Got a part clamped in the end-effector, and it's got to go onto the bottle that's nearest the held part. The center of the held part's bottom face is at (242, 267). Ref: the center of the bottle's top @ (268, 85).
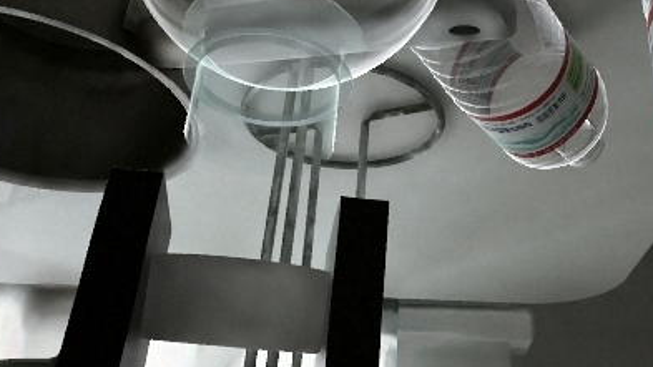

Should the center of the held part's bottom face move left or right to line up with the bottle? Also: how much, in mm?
Left, 0.1 mm
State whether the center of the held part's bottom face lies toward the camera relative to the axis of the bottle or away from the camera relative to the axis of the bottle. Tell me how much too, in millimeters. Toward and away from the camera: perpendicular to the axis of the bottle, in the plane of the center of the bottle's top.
0.0 mm
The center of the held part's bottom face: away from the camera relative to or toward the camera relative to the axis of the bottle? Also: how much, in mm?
0.0 mm
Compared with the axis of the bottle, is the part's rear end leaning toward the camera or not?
No
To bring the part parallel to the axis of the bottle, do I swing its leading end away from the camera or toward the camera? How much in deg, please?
Away, 15°
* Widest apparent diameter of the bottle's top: 169 px
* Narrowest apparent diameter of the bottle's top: 90 px
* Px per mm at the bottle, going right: 6.0
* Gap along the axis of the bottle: 32.1 mm
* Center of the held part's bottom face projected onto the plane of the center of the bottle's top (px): (269, 85)
